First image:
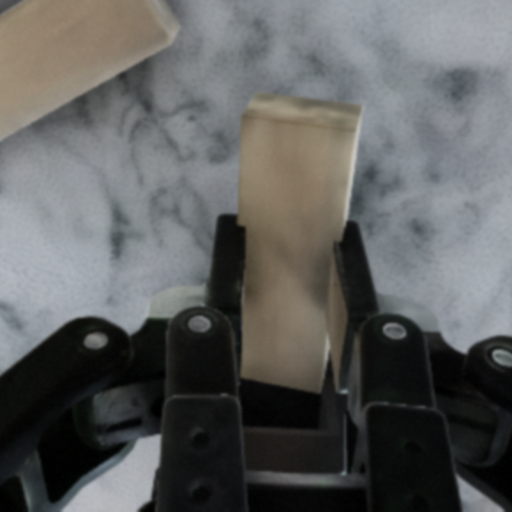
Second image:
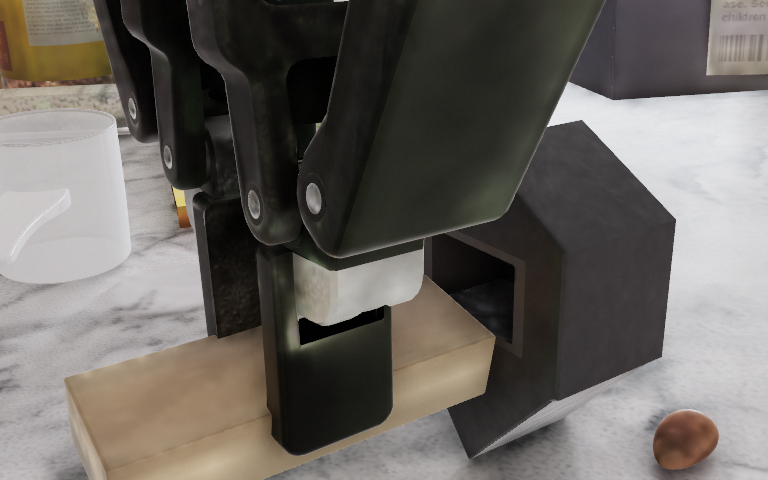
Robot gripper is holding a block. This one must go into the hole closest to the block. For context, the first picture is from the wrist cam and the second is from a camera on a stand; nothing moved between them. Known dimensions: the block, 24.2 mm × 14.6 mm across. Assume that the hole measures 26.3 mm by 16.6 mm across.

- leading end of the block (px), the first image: [280, 366]
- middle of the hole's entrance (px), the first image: [275, 403]
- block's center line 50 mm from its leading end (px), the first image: [294, 209]
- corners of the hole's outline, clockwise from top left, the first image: [227, 378], [323, 382], [327, 430], [223, 425]
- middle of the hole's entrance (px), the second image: [470, 283]
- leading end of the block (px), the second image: [454, 332]
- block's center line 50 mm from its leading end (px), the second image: [230, 407]
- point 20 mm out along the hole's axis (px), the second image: [388, 309]
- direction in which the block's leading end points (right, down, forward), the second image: [0.84, -0.21, 0.50]
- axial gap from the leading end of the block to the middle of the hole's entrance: 2.9 mm
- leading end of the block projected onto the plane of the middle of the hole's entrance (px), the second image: [465, 328]
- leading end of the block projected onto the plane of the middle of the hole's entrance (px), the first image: [279, 374]

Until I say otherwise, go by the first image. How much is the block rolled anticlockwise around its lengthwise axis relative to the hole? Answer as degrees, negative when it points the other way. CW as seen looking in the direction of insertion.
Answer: -12

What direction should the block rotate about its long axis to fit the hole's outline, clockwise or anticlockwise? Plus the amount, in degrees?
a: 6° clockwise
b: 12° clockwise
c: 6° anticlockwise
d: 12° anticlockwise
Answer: d

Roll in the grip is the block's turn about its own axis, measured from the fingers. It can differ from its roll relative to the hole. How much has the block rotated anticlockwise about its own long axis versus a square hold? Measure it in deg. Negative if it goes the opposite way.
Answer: -13

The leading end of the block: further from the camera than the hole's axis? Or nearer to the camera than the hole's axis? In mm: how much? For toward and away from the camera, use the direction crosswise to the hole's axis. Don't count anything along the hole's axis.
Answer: further, 10.7 mm

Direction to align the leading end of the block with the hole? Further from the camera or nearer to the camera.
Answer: nearer

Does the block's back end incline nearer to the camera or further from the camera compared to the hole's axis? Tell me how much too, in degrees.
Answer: 0°

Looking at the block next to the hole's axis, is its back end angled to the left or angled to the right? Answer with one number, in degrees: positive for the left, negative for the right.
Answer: 0

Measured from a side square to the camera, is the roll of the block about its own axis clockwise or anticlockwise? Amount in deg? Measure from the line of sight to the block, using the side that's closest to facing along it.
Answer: clockwise, 8°

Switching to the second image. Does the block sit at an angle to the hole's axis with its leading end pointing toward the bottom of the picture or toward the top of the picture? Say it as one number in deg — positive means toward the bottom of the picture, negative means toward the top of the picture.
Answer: 0

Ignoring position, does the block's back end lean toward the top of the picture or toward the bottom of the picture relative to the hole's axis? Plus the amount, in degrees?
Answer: 0°
